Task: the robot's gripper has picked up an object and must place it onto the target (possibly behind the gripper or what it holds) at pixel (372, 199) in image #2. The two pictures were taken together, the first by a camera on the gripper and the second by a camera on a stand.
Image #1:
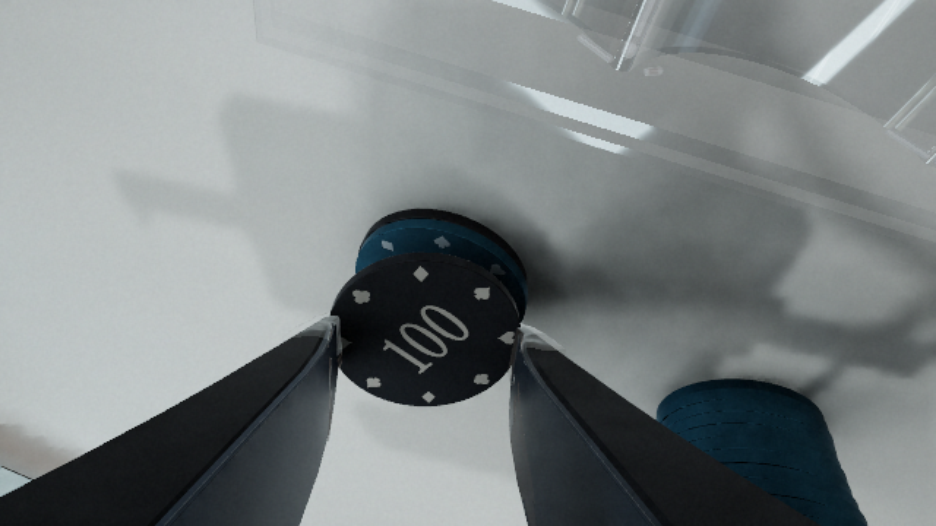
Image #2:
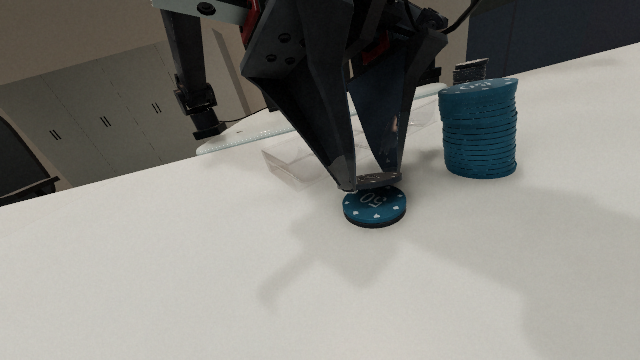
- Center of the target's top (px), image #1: (438, 293)
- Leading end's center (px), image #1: (425, 330)
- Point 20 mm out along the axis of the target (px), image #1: (411, 369)
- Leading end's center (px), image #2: (368, 182)
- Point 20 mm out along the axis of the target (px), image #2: (368, 170)
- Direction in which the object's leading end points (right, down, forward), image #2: [0.18, 0.98, 0.11]
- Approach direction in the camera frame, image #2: [0.23, 0.87, 0.44]
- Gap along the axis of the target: 11.4 mm
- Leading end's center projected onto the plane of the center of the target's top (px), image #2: (370, 198)
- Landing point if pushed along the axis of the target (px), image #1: (440, 289)
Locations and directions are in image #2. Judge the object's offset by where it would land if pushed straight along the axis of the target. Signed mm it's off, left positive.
1.0 mm
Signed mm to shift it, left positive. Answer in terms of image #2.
-1.0 mm
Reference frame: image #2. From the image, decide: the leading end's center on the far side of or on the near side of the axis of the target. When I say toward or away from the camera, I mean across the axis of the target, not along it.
Far side
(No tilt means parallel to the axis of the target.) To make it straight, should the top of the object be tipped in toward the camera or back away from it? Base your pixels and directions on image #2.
It should be tipped 20 degrees in toward the camera.
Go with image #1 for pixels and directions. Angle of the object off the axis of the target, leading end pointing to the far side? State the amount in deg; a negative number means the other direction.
17
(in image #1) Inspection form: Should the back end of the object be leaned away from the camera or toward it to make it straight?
The back end should be leaned 17° away from the camera.
